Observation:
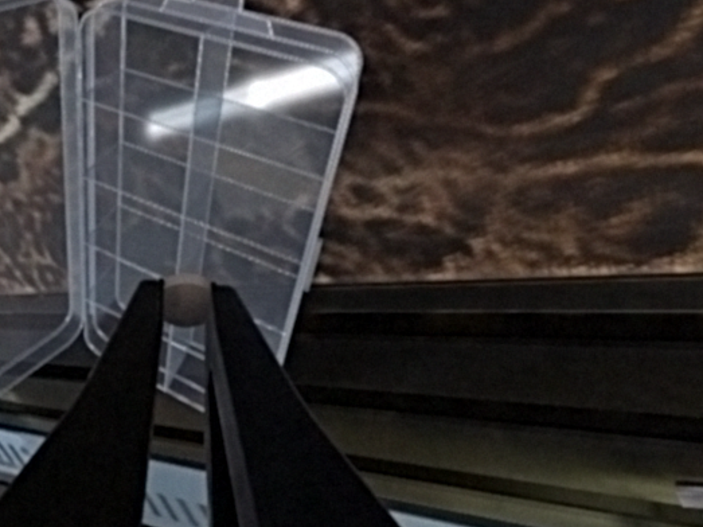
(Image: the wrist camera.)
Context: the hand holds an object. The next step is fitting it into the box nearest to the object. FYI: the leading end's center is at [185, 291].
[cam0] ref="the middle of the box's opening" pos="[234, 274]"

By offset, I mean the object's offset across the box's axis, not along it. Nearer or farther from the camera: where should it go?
farther
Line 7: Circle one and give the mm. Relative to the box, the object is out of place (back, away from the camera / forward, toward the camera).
Forward, toward the camera, 19.6 mm
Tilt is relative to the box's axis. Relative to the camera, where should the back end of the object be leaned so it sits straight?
Away from the camera
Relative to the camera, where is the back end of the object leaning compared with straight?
Toward the camera
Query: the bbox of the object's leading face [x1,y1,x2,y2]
[155, 268, 215, 312]
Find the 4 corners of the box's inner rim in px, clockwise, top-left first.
[184, 218], [300, 264], [283, 330], [177, 283]
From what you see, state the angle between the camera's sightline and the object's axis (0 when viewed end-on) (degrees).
47 degrees
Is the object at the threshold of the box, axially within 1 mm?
No
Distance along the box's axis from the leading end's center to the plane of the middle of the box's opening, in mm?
27.3 mm
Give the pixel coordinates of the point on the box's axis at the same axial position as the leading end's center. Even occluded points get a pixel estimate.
[189, 362]
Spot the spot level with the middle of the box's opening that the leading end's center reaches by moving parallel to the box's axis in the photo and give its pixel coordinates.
[234, 209]
